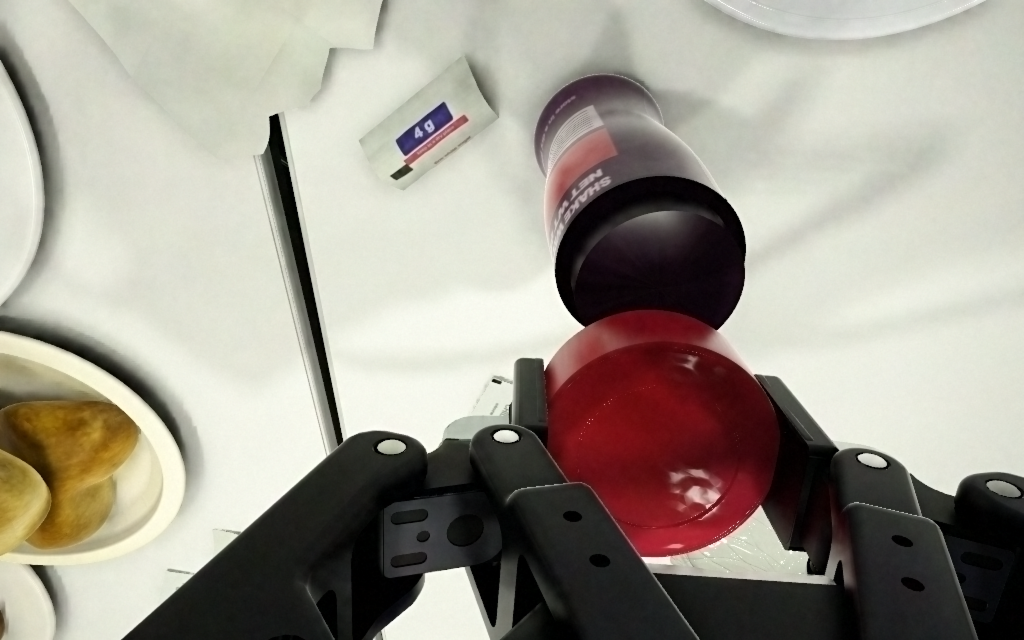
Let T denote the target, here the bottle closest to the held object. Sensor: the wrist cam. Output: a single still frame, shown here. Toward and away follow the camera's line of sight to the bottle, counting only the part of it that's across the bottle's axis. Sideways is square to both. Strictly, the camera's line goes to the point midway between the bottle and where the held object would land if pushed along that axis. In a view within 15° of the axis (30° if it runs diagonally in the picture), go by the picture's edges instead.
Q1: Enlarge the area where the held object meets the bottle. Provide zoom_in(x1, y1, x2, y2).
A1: zoom_in(400, 130, 860, 590)
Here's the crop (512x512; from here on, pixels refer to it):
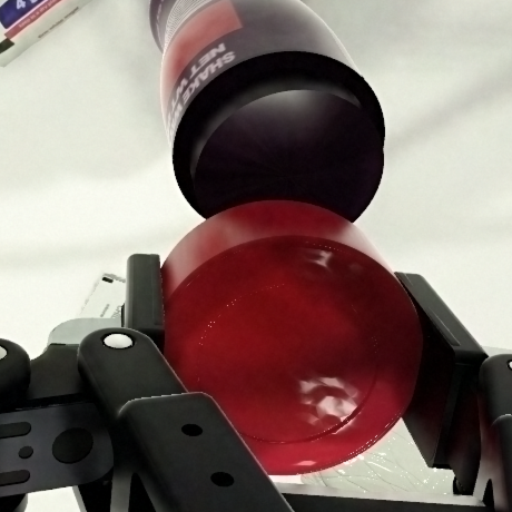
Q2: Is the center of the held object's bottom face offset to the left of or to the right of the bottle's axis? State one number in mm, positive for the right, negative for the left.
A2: -13.0
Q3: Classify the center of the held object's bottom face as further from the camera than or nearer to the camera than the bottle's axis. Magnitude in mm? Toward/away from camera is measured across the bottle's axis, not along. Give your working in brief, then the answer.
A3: Leading end at (271, 314), bottle at (289, 176)
Gap along the axis ≈ 27.6 mm
Pushed straight on, it lands at (247, 235)
Its miss has a component of 42.5 px further from the camera
Scale that way ≈ 3.57 px/mm
Offset = 42.5 / 3.57 = 11.9 mm
Answer: further, 11.9 mm
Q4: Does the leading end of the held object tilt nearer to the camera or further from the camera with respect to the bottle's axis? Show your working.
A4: Leading end at (271, 314)
20 mm back along its center line: (286, 364)
If it were straight, that would be at (292, 387)
The difference has a component of 20.7 px nearer to the camera
At about 3.85 px/mm, that's 20.7 / 3.85 = 5.4 mm
Its tail end leans asin(5.4 / 20) = 16° that way, so its leading end points further from the camera
Answer: further
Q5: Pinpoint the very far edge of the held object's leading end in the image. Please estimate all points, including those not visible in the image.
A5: (307, 413)
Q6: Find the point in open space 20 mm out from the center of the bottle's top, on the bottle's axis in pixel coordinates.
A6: (310, 228)
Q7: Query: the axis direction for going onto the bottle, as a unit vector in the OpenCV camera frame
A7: [-0.04, -0.56, 0.83]
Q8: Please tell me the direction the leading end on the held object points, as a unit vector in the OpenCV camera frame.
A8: [0.04, -0.33, 0.94]
